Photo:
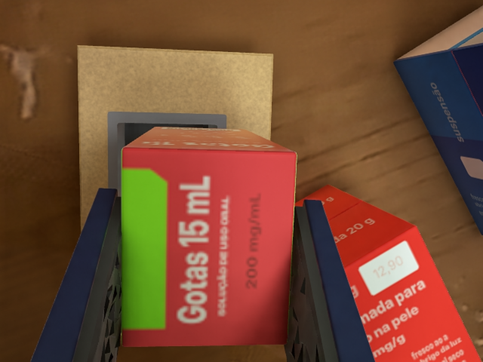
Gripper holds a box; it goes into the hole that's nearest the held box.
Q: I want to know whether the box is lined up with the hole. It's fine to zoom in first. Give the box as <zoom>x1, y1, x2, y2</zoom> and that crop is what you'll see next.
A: <zoom>60, 10, 350, 300</zoom>
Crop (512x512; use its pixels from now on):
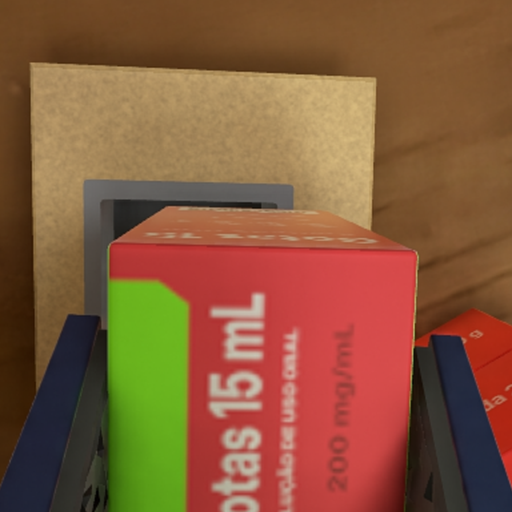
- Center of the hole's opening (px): [189, 301]
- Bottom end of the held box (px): [245, 304]
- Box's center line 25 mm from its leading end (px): [248, 325]
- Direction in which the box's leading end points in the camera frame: [-0.10, -0.15, 0.98]
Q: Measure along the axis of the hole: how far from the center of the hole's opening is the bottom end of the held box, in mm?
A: Can't tell exactly from nearly end-on: probably 9 to 30 mm. A side view would help.
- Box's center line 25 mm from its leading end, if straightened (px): [256, 325]
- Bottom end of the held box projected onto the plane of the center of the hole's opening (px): [241, 295]
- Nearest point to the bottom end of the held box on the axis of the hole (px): [190, 311]
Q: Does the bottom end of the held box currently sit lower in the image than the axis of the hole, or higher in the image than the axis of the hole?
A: Higher
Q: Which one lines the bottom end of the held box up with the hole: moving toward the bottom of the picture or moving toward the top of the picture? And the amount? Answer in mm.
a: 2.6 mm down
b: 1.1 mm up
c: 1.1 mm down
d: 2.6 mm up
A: c
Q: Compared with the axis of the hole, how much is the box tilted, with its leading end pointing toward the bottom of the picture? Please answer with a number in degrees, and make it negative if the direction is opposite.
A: -0.2
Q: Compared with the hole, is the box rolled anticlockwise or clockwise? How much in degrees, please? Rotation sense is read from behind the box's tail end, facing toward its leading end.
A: 0.4° clockwise
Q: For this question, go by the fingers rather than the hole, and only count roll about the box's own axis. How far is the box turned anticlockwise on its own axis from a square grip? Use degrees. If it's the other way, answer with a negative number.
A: +2.1
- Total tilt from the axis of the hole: 3.1°
